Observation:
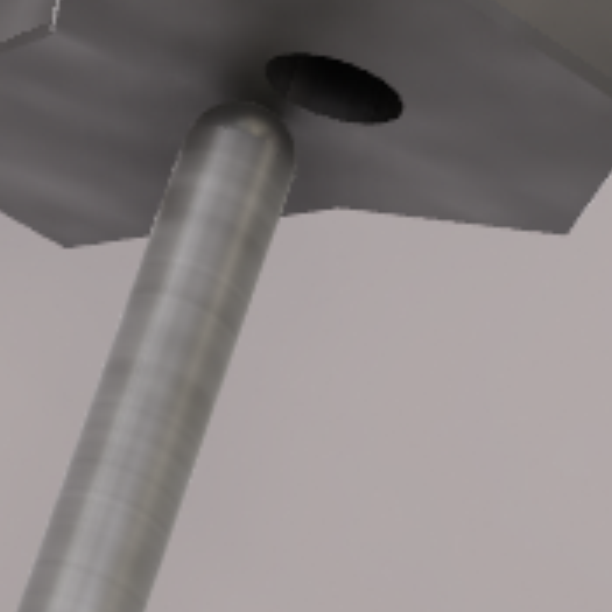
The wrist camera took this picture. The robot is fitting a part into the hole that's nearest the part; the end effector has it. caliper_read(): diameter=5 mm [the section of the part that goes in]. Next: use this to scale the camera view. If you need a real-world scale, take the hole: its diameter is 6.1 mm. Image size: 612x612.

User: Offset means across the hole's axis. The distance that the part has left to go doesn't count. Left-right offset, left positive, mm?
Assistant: 2.9 mm
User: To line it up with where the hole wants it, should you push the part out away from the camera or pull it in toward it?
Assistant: Pull in
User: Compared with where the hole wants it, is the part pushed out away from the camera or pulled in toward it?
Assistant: Pushed out
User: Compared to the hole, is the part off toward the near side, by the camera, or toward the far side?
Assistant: Toward the far side, 4.3 mm.
